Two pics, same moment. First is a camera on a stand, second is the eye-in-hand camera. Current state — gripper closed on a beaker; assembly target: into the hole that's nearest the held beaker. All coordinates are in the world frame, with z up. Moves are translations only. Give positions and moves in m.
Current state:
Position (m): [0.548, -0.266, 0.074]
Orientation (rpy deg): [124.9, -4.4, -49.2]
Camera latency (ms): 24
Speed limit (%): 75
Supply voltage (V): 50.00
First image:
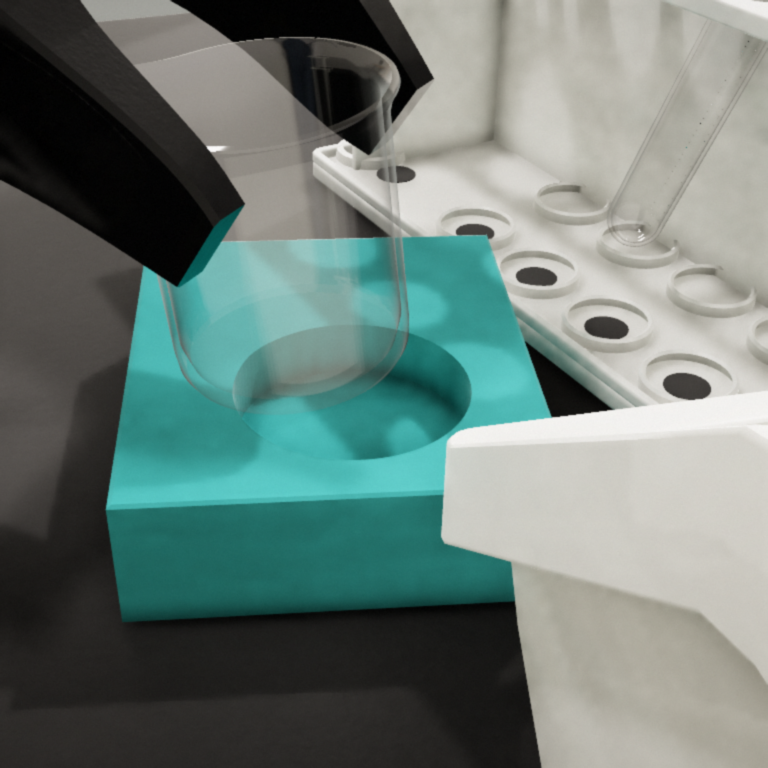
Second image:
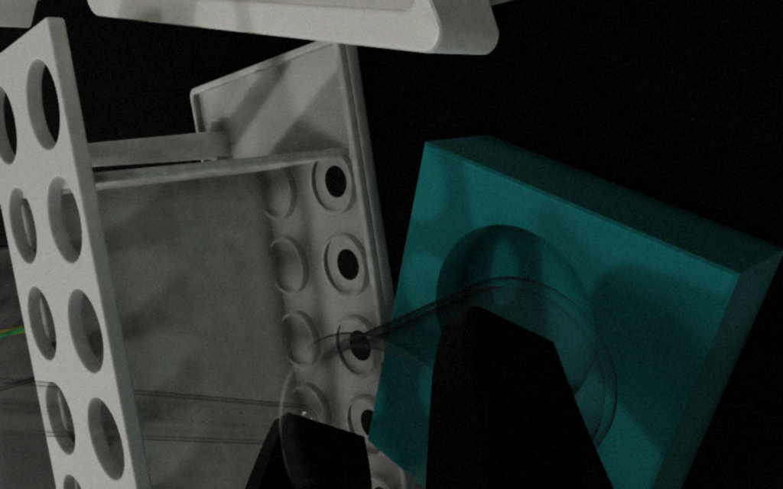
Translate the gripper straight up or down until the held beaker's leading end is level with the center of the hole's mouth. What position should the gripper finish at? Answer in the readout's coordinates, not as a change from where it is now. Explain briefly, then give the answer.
Now at [0.548, -0.266, 0.074]
Move by [0.000, 0.000, -0.005]
x: 0.548 + 0.000 = 0.548
y: -0.266 + 0.000 = -0.266
z: 0.074 - 0.005 = 0.069
Final answer: [0.548, -0.266, 0.069]
